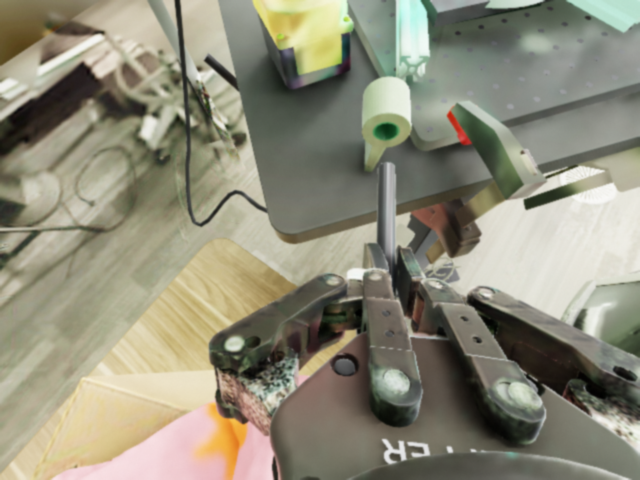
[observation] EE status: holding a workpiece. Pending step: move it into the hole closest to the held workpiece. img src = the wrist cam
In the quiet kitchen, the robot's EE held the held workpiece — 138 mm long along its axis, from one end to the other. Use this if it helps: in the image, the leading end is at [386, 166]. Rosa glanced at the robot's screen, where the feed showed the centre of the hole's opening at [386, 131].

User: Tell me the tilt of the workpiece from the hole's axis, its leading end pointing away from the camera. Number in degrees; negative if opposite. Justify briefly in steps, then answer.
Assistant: Leading end at [386, 166]
50 mm back along its center line: [386, 234]
If it were straight, that would be at [386, 235]
The difference has a component of 0.6 px toward the camera
At about 0.67 px/mm, that's 0.6 / 0.67 = 0.9 mm
Its tail end leans asin(0.9 / 50) = 1° that way, so its leading end points away from the camera
Answer: 1

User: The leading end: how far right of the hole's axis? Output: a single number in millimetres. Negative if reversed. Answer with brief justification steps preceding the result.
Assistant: Leading end at [386, 166], hole at [386, 131]
Gap along the axis ≈ 35.6 mm
Pushed straight in, it lands at [386, 124]
Its miss has a component of 0.3 px right
Scale that way ≈ 1.43 px/mm
Offset = 0.3 / 1.43 = 0.2 mm
Answer: 0.2

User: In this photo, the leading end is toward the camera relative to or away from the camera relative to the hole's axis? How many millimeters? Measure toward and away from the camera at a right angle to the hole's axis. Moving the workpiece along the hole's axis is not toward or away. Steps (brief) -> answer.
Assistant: Leading end at [386, 166], hole at [386, 131]
Gap along the axis ≈ 35.6 mm
Pushed straight in, it lands at [386, 124]
Its miss has a component of 7.0 px toward the camera
Scale that way ≈ 1.01 px/mm
Offset = 7.0 / 1.01 = 6.9 mm
Answer: 6.9 mm toward
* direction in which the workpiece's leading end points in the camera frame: [0.09, -0.91, 0.39]
